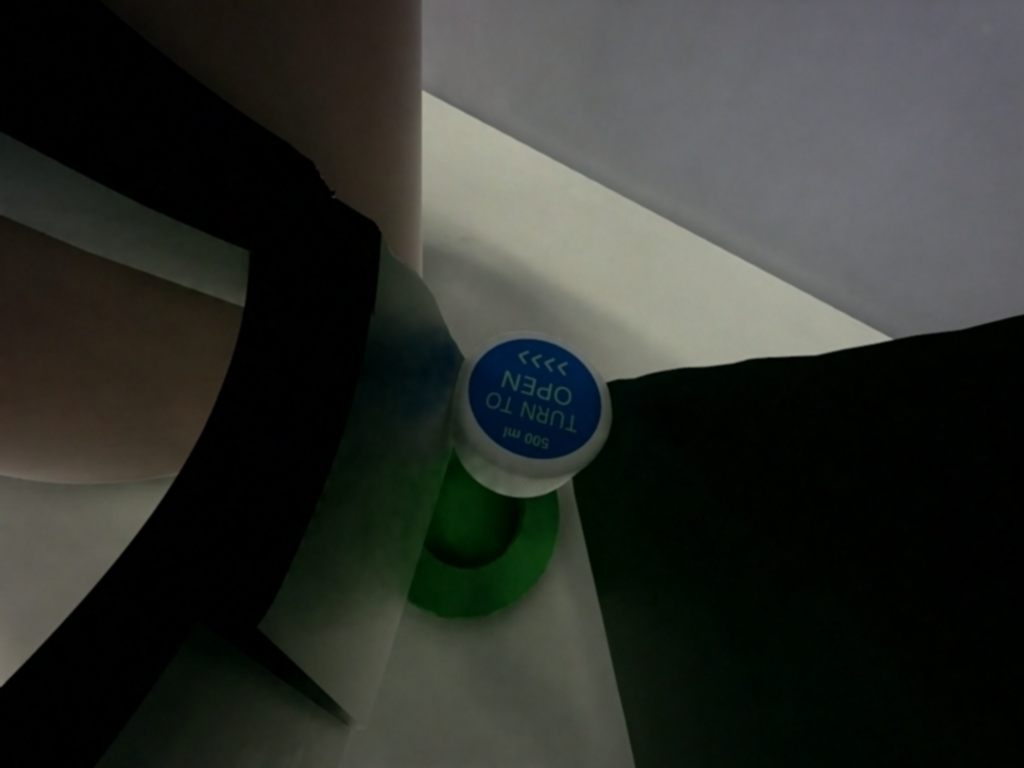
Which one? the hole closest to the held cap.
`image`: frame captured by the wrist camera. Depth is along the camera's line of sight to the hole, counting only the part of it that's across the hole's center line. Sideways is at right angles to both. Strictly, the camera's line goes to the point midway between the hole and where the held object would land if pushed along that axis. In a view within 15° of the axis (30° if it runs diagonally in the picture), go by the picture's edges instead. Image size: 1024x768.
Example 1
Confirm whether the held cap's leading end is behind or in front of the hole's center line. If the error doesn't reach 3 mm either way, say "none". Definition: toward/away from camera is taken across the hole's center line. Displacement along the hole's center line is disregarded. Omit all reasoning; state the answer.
behind

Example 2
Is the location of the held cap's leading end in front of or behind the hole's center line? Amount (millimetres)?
behind, 12.4 mm

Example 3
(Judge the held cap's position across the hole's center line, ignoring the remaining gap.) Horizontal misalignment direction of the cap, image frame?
right

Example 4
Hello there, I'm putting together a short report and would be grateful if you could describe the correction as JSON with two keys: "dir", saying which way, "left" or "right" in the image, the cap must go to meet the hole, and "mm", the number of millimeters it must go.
{"dir": "left", "mm": 3.8}

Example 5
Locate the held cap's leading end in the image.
[519, 427]

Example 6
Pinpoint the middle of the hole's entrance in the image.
[471, 503]

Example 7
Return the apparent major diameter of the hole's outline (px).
118 px

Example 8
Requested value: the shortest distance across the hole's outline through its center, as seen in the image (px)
111 px

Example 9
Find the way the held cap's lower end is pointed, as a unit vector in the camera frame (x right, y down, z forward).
[-0.16, 0.50, 0.85]

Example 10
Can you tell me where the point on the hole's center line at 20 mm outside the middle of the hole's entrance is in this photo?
[477, 485]

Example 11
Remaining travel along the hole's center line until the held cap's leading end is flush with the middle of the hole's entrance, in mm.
Can't tell exactly when looking along the axis: roughly 24 to 35 mm. A look from the side would help.

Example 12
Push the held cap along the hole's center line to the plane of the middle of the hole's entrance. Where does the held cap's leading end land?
[499, 469]

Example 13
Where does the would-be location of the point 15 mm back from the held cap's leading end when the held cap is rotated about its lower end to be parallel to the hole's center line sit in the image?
[536, 393]

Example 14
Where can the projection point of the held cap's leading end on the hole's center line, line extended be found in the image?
[482, 470]
